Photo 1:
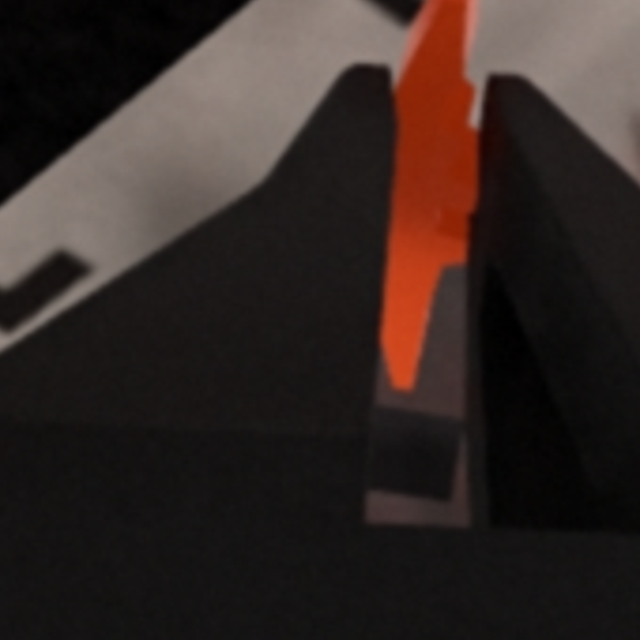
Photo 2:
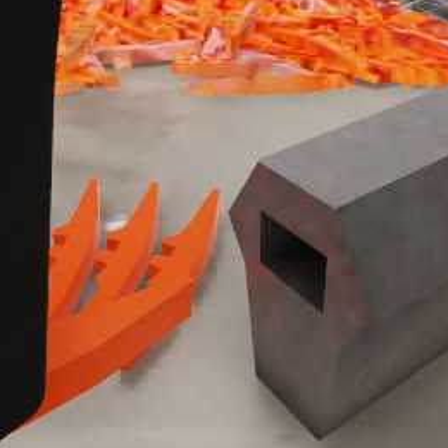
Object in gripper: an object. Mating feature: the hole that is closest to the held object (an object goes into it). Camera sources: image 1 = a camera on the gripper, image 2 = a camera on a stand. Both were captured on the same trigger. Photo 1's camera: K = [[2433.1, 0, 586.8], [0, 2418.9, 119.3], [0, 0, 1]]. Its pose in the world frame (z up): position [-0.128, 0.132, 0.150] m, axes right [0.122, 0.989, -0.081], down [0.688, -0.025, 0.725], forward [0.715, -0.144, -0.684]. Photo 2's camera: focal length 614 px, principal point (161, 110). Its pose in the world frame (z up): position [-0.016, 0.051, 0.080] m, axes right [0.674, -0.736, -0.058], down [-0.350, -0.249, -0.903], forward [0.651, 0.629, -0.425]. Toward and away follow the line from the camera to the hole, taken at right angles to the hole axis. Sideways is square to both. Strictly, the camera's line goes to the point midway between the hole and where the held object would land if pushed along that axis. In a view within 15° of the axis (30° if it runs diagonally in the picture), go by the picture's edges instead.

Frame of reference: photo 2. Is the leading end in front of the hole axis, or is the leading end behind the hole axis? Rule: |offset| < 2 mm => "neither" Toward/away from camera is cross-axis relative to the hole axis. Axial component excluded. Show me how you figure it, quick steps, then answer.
Photo 2: leading end at (189, 295), hole at (290, 260)
Photo 1: leading end at (406, 361), hole at (388, 449)
Let g be the gap along the axis, d the offset away from photo 2's camera, and s the offset downward in photo 2
s ≈ -1.6 mm
In photo 2 it looks 12.6 mm out along the axis: 0.84 g + 0.54 d + 0.01 s = 12.6
In photo 1 it looks 0.3 mm across the axis (right is positive): 0.68 d - 0.74 s = 0.3
Solving: g = 15.9 mm, d = -1.3 mm
So: neither
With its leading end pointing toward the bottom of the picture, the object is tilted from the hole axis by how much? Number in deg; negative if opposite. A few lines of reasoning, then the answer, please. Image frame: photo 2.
Leading end at (189, 295)
10 mm back along its center line: (114, 326)
If it were straight, that would be at (115, 331)
The difference has a component of 4.2 px toward the top of the picture
At about 9.37 px/mm, that's 4.2 / 9.37 = 0.4 mm
Its rear end leans asin(0.4 / 10) = 2° that way, so its leading end points toward the bottom of the picture
So: 2
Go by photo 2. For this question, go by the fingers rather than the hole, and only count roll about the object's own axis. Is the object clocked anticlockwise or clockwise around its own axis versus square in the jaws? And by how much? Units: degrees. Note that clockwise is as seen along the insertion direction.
Clockwise, 10°
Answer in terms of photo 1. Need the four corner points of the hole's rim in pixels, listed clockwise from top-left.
(326, 396), (464, 418), (451, 503), (309, 480)
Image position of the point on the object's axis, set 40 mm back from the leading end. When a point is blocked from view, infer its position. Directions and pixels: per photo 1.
(458, 50)
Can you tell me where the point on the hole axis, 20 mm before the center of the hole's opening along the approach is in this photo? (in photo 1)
(411, 309)
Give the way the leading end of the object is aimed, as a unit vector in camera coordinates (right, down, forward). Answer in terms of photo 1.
[-0.15, 0.62, 0.77]
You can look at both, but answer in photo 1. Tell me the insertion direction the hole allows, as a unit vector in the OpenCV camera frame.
[-0.15, 0.67, 0.73]
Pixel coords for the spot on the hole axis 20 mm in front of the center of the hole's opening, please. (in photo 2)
(161, 325)
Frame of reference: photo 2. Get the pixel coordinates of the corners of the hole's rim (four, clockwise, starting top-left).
(260, 209), (327, 257), (323, 314), (260, 262)
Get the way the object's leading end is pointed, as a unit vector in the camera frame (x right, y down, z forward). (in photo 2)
[0.85, -0.21, 0.48]
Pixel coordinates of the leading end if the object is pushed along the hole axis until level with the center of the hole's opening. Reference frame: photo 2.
(289, 246)
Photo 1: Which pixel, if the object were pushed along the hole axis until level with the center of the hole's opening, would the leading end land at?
(388, 468)
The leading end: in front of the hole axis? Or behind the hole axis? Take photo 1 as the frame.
In front
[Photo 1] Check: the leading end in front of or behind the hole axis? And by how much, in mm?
In front, 2.0 mm
